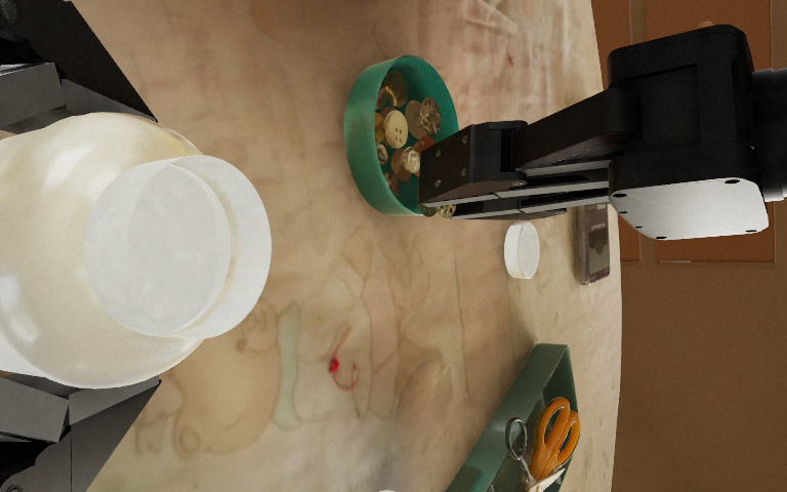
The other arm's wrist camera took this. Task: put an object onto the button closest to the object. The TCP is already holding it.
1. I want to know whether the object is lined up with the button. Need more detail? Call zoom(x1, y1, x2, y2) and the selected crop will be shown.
zoom(320, 130, 460, 270)
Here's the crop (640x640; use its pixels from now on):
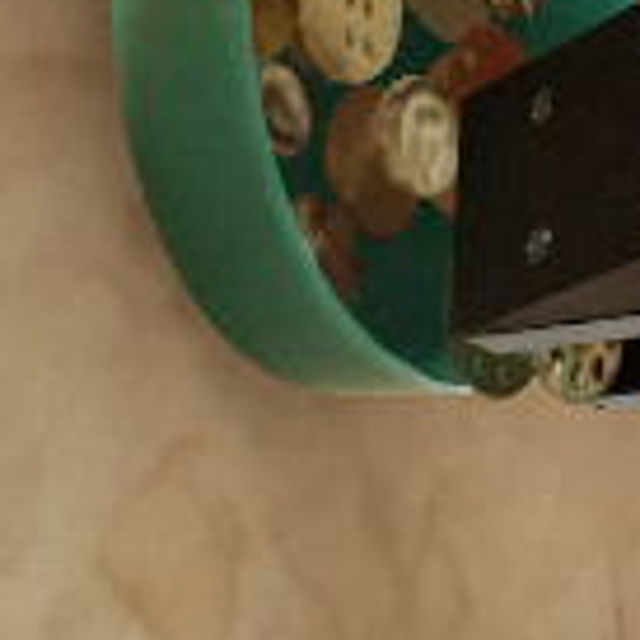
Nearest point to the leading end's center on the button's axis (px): (537, 254)
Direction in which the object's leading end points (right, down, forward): [-0.80, -0.07, 0.59]
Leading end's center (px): (496, 305)
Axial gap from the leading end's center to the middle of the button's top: 30 mm
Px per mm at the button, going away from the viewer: 4.9
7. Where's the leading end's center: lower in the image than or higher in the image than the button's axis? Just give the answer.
Lower
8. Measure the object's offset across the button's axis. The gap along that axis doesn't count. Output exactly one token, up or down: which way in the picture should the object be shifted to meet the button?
up
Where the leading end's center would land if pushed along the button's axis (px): (275, 319)
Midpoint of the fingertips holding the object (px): (557, 254)
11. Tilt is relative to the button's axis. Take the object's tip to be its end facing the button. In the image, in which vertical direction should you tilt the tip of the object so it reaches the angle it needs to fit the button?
Down
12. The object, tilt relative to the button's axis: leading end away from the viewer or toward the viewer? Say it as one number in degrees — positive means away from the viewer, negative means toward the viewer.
1
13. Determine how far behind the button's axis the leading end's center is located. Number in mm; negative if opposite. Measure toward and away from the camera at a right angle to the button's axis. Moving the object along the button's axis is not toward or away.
-9
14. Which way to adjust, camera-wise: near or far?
Far.
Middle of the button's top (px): (319, 271)
